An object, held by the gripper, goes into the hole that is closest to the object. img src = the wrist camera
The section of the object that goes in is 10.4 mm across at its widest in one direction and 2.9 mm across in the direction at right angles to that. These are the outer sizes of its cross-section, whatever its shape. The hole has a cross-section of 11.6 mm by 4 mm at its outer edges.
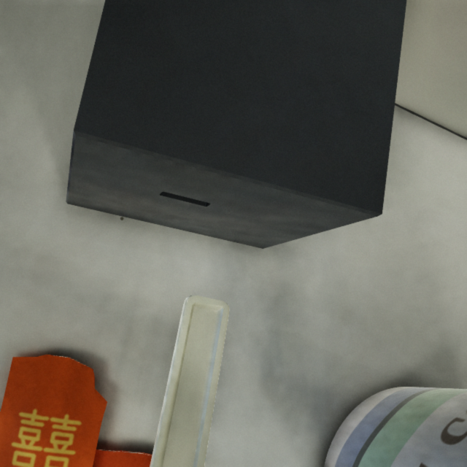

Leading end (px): [208, 298]
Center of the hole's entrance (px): [185, 199]
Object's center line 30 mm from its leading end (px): [179, 449]
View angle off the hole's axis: 76°
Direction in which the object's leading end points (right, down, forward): [0.17, -0.95, 0.25]
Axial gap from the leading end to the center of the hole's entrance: 21.7 mm
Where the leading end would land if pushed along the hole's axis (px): [225, 200]
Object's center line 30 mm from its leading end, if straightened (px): [181, 447]
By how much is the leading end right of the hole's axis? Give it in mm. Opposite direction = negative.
8.9
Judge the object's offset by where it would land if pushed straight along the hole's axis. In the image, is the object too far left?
No
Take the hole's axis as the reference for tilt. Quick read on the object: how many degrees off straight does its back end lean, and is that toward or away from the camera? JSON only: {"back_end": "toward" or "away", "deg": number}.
{"back_end": "toward", "deg": 3}
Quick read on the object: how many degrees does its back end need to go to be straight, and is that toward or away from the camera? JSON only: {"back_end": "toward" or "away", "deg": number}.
{"back_end": "away", "deg": 3}
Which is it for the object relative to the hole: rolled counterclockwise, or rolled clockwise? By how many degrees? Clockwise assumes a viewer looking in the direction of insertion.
Counterclockwise, 5°
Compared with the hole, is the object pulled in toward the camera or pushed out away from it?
Pulled in
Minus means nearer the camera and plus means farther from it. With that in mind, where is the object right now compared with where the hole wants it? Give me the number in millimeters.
-5.7 mm
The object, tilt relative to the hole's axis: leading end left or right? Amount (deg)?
Right, 1°
